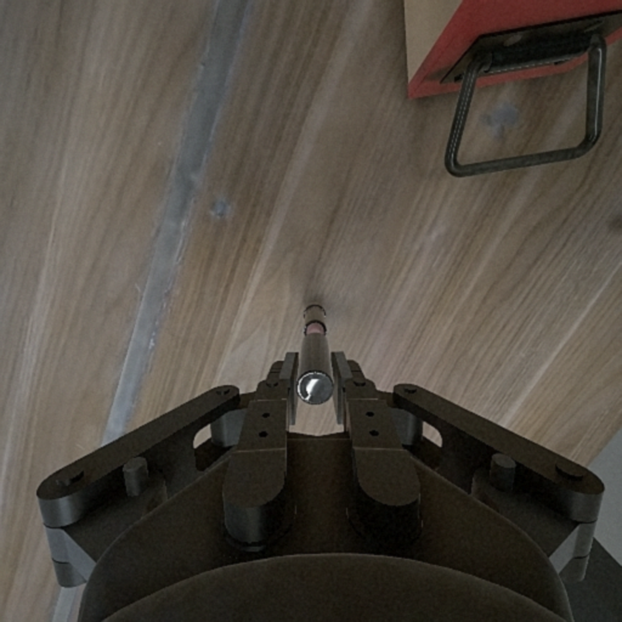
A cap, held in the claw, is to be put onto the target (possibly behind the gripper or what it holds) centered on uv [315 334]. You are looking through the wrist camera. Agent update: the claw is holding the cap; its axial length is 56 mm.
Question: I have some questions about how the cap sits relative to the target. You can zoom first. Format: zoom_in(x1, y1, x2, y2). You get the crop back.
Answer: zoom_in(260, 280, 390, 410)
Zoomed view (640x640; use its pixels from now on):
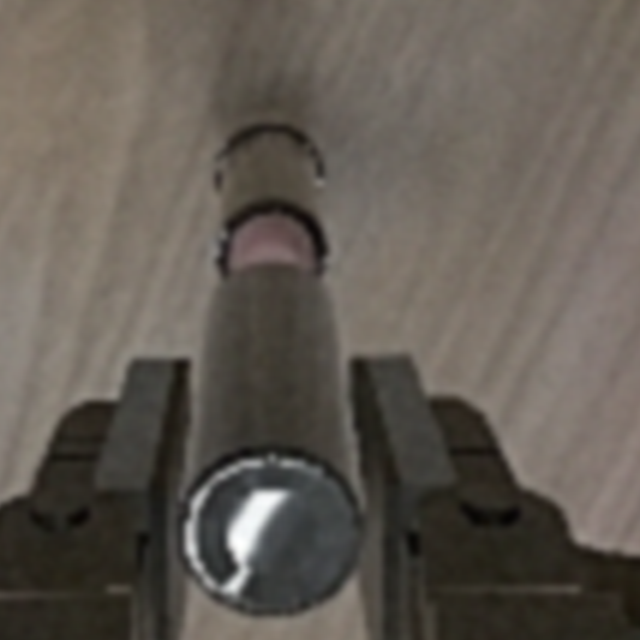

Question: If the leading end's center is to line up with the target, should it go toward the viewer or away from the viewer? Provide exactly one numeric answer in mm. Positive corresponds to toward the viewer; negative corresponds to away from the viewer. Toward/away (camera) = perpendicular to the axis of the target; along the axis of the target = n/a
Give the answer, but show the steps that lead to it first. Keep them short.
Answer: Leading end at (272, 325), target at (272, 270)
Gap along the axis ≈ 2.2 mm
Pushed straight on, it lands at (272, 319)
Its miss has a component of 49.0 px away from the viewer
Scale that way ≈ 6.94 px/mm
Offset = 49.0 / 6.94 = 7.1 mm
So: +7.1

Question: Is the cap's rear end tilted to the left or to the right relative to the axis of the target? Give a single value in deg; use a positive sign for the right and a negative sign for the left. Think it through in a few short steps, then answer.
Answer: Leading end at (272, 325)
50 mm back along its center line: (272, 504)
If it were straight, that would be at (277, 510)
The difference has a component of 5.1 px to the left
At about 9.99 px/mm, that's 5.1 / 9.99 = 0.5 mm
Its rear end leans asin(0.5 / 50) = 1° that way, so its leading end points to the right
So: -1

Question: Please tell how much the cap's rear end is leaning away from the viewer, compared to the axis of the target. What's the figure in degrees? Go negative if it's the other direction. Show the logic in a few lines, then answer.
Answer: Leading end at (272, 325)
50 mm back along its center line: (272, 504)
If it were straight, that would be at (277, 510)
The difference has a component of 5.5 px toward the viewer
At about 9.04 px/mm, that's 5.5 / 9.04 = 0.6 mm
Its rear end leans asin(0.6 / 50) = 1° that way, so its leading end points away from the viewer
So: -1
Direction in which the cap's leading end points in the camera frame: [0.02, -0.24, 0.97]
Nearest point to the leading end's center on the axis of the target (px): (272, 276)
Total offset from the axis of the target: 7.1 mm
